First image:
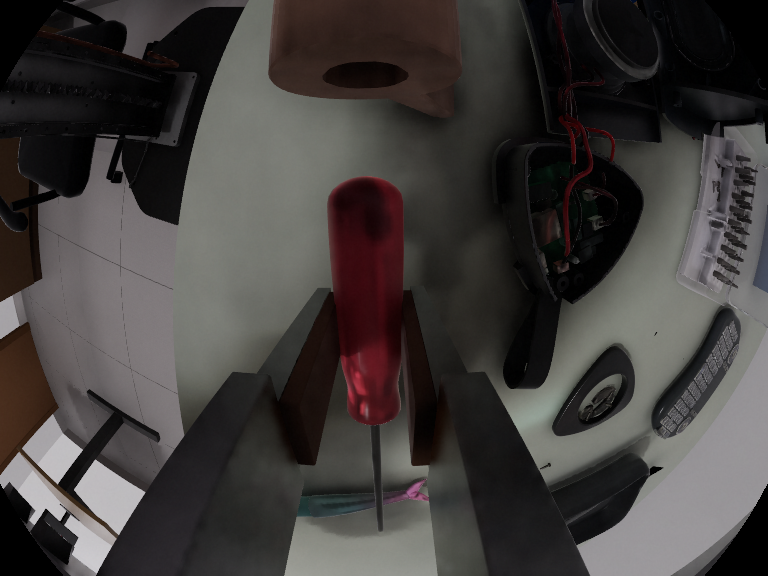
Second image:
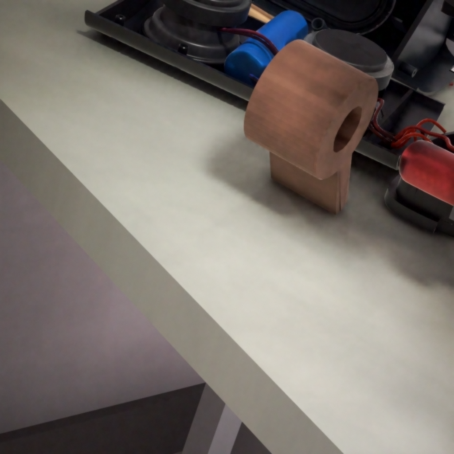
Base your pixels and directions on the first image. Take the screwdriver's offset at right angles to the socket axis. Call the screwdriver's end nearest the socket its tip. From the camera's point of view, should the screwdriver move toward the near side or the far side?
Toward the far side.
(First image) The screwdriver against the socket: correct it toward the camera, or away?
away
